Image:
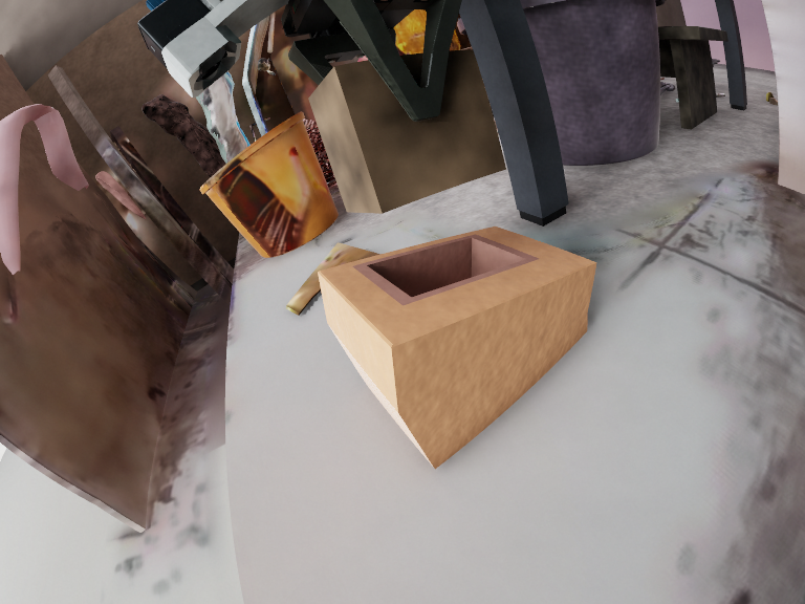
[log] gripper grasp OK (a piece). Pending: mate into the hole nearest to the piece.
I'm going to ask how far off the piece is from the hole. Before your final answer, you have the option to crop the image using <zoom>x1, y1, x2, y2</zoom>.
<zoom>210, 20, 570, 380</zoom>
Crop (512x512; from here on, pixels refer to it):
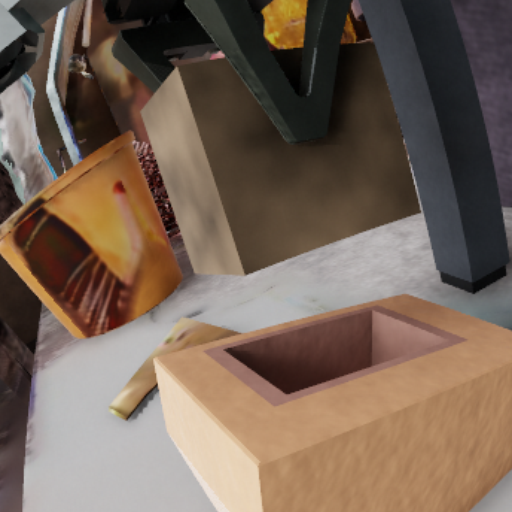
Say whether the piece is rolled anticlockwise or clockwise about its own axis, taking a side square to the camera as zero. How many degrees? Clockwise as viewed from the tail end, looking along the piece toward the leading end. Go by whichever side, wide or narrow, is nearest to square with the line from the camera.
Anticlockwise, 30.7°
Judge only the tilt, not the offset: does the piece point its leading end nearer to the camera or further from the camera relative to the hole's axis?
Nearer
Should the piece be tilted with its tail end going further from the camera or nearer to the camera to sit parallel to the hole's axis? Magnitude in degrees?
Nearer, 2.0°
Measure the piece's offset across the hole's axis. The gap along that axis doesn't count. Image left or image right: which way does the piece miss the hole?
Image left
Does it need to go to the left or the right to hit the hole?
right
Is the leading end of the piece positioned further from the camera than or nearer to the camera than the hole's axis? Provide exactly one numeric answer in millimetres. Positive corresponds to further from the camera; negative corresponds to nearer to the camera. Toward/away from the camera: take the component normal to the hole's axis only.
6.2
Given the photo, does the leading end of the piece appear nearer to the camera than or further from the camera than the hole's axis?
Further
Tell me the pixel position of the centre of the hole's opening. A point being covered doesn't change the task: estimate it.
x=338, y=344
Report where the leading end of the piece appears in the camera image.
x=306, y=240
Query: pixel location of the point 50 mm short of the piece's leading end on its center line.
x=270, y=120
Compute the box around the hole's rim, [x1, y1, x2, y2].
[222, 310, 449, 394]
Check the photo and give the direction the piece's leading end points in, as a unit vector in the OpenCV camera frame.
[0.28, 0.87, 0.41]
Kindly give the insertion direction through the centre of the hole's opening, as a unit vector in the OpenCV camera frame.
[0.07, 0.88, 0.47]
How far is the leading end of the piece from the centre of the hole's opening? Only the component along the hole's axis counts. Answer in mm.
41.8 mm
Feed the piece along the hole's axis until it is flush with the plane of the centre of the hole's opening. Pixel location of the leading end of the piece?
x=311, y=339
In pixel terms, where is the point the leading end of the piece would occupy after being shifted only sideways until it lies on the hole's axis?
x=335, y=242
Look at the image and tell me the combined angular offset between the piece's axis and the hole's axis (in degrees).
13.1°
